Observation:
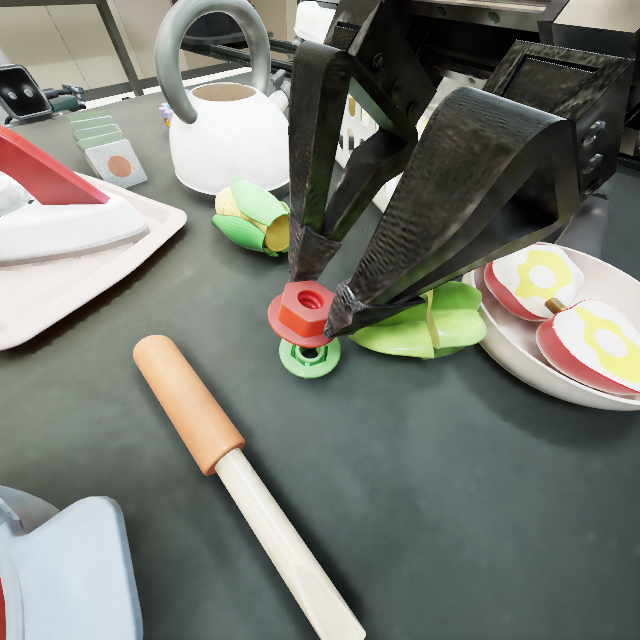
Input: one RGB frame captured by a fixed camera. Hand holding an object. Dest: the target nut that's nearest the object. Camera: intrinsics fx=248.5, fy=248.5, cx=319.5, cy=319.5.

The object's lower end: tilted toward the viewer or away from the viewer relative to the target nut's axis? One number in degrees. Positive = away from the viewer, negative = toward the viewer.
-8.5
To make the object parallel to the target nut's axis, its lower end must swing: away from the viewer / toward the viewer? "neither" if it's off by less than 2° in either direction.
Away
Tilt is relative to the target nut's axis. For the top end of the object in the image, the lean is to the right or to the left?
right
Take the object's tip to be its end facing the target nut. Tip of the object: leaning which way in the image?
Left
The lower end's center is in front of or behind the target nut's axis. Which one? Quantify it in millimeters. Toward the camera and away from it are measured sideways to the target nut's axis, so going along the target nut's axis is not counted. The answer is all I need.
Behind, 1 mm
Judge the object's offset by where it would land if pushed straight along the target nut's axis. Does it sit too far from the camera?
Yes.
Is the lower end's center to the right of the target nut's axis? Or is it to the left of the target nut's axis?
Left
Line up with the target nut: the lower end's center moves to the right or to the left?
Right
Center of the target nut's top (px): (310, 347)
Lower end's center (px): (304, 318)
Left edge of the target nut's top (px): (278, 347)
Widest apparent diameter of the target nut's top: 62 px
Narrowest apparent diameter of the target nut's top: 54 px
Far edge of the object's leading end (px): (303, 294)
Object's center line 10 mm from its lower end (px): (309, 304)
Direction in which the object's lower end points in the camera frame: [-0.28, 0.66, 0.70]
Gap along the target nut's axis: 26 mm
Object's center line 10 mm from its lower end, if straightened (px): (304, 305)
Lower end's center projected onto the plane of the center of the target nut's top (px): (304, 345)
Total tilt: 16.0°
